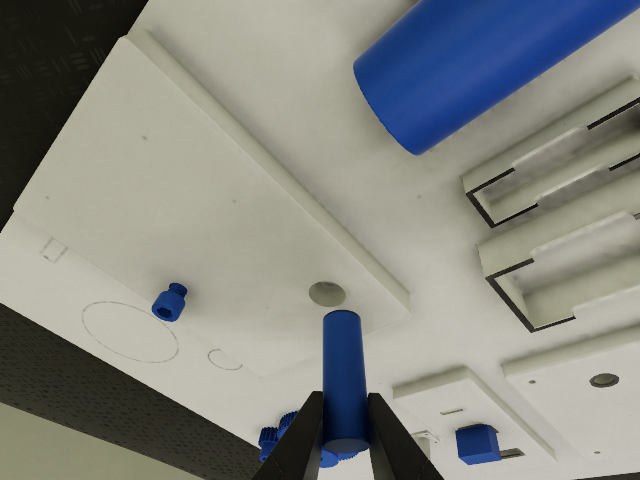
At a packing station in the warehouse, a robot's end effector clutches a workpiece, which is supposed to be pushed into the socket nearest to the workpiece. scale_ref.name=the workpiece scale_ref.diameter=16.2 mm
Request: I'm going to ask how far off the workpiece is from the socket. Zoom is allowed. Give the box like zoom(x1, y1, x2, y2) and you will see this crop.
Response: zoom(250, 240, 490, 480)
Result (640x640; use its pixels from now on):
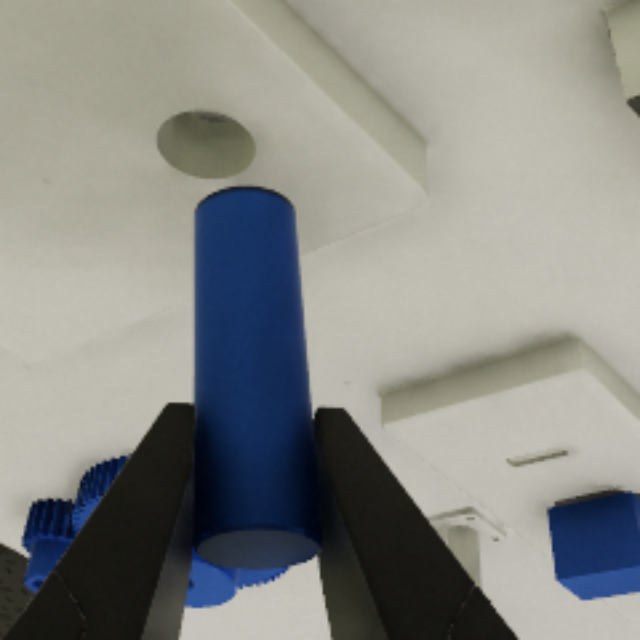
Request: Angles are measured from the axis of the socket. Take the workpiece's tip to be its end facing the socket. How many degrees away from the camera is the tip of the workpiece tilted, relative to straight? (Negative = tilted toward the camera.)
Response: -4°
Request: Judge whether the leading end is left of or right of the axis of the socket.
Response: right
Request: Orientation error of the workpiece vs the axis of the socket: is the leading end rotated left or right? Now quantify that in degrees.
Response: left, 8°
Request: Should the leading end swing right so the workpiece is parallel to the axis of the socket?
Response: yes
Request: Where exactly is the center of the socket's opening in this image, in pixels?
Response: (205, 146)
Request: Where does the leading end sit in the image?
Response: (244, 213)
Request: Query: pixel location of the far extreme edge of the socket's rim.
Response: (201, 179)
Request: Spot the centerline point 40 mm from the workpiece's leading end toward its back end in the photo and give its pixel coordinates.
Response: (255, 473)
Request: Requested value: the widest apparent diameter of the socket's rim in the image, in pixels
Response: 100 px
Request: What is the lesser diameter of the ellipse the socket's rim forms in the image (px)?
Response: 67 px
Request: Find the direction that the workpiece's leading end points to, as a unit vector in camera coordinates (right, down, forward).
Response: [0.01, -0.70, 0.71]
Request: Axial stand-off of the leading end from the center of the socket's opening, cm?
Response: 1.2 cm
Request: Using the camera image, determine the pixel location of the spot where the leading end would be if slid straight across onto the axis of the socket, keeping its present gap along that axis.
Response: (195, 204)
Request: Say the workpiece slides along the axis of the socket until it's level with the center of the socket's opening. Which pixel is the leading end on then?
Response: (251, 155)
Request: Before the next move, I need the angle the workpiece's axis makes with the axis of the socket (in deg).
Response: 9°
